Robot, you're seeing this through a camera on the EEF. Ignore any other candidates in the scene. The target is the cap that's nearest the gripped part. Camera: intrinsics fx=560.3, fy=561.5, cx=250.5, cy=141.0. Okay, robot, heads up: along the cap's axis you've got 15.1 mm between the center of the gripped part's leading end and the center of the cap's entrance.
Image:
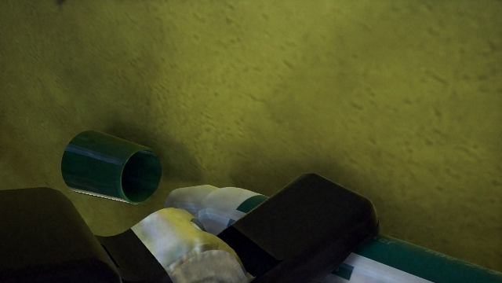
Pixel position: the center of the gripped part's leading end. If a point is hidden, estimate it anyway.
(177, 203)

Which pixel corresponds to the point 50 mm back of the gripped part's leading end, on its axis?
(333, 266)

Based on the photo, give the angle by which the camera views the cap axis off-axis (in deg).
46°

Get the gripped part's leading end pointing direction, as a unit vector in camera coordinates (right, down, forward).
[-0.70, -0.17, 0.69]

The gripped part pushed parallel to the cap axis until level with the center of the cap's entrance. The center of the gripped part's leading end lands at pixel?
(136, 191)

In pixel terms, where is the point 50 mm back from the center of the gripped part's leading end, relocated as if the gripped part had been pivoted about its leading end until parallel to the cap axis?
(355, 255)

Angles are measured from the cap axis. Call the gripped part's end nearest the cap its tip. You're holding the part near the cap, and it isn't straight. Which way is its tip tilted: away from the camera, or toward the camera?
away

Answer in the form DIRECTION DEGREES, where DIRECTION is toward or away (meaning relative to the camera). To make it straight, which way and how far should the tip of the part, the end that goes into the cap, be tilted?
toward 9

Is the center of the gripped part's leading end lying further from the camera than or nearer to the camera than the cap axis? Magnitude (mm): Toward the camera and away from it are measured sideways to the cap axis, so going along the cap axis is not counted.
0 mm
